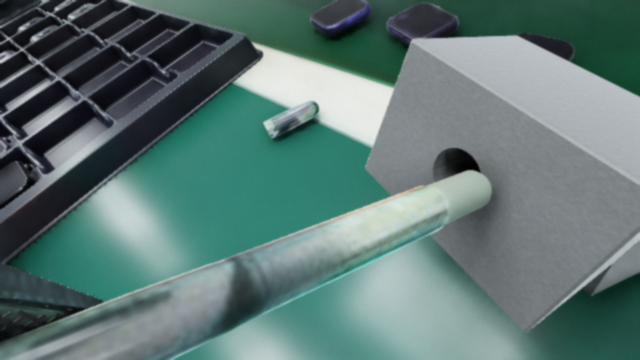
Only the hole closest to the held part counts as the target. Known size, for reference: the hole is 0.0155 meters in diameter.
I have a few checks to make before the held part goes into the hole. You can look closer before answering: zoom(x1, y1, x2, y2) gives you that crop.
zoom(330, 50, 600, 320)
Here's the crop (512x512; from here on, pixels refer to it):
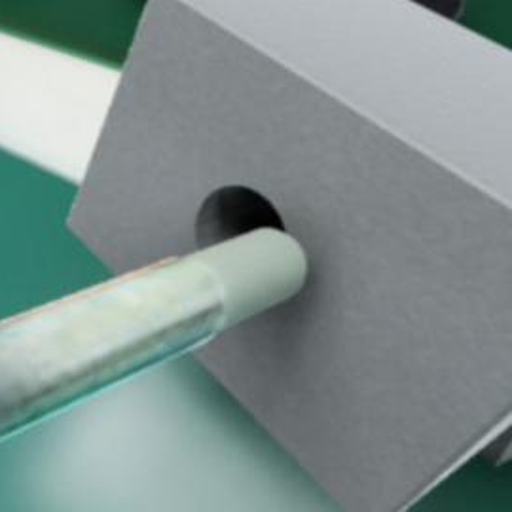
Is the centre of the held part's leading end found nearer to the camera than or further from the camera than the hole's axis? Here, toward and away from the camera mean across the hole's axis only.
Nearer
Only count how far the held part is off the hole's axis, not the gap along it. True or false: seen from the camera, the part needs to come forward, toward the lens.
False
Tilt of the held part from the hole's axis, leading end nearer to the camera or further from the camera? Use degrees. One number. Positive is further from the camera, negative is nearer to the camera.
-1
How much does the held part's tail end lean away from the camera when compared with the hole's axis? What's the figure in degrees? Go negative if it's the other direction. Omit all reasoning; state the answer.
1
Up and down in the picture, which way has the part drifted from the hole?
Down
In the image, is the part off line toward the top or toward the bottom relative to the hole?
Toward the bottom
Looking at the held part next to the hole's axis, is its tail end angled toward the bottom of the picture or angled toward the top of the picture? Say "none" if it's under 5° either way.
none
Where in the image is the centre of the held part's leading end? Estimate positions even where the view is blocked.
(277, 261)
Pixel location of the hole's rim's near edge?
(282, 221)
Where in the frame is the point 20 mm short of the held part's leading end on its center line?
(175, 304)
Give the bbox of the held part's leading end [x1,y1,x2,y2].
[246, 225, 311, 296]
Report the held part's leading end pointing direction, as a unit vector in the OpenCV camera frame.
[0.82, -0.25, 0.52]
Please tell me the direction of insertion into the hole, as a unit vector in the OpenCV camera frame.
[0.82, -0.22, 0.53]
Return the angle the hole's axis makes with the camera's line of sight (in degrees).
39°
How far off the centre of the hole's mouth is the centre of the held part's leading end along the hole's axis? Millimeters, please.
3.6 mm
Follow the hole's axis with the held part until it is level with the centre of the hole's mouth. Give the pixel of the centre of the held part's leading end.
(293, 254)
